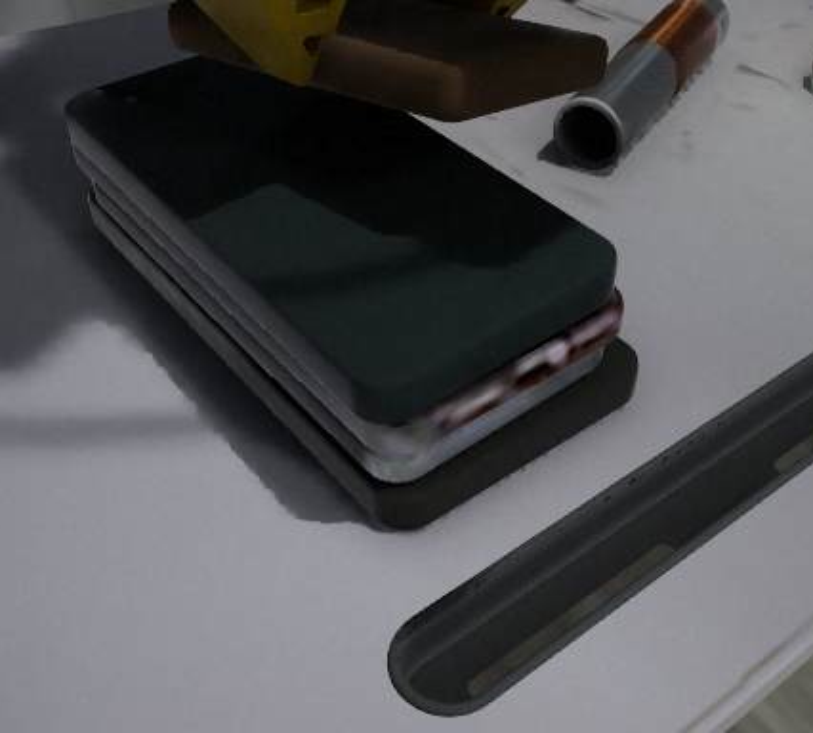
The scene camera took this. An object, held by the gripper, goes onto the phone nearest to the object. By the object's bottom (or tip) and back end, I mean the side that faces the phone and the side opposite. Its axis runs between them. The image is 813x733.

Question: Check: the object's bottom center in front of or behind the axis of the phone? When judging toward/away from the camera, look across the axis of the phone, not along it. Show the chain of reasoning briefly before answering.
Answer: Bottom at (383, 67), phone at (313, 167)
Gap along the axis ≈ 18.7 mm
Pushed straight on, it lands at (386, 134)
Its miss has a component of 30.0 px away from the viewer
Scale that way ≈ 1.99 px/mm
Offset = 30.0 / 1.99 = 15.1 mm
Answer: Behind
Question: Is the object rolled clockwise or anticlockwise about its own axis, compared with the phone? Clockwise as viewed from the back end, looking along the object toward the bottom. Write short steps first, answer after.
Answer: Across its bottom, its midline runs from (256, 35) to (540, 106)
Matched to the phone, that would run from (284, 32) to (511, 112)
So it's rolled about 12° anticlockwise
Answer: Anticlockwise
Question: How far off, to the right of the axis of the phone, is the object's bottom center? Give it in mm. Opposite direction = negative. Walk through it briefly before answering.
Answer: Bottom at (383, 67), phone at (313, 167)
Gap along the axis ≈ 18.7 mm
Pushed straight on, it lands at (386, 134)
Its miss has a component of 74.7 px to the right
Scale that way ≈ 3.9 px/mm
Offset = 74.7 / 3.9 = 19.2 mm
Answer: 19.2
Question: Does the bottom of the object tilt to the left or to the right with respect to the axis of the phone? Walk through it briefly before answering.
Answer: Bottom at (383, 67)
10 mm back along its center line: (385, 25)
If it were straight, that would be at (382, 28)
The difference has a component of 3.2 px to the right
At about 4.08 px/mm, that's 3.2 / 4.08 = 0.8 mm
Its back end leans asin(0.8 / 10) = 5° that way, so its bottom points to the left
Answer: Left
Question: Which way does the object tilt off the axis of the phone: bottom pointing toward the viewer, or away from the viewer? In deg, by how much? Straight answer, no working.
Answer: Toward, 13°
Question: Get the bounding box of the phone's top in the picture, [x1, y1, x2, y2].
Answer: [49, 27, 639, 397]
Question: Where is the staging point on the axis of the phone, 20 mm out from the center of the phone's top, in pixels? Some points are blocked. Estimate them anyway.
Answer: (306, 93)
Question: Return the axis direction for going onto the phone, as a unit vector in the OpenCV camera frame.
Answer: [-0.01, 0.74, 0.67]
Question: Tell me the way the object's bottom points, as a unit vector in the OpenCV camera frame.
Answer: [-0.06, 0.88, 0.48]
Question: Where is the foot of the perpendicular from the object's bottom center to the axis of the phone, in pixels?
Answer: (307, 98)
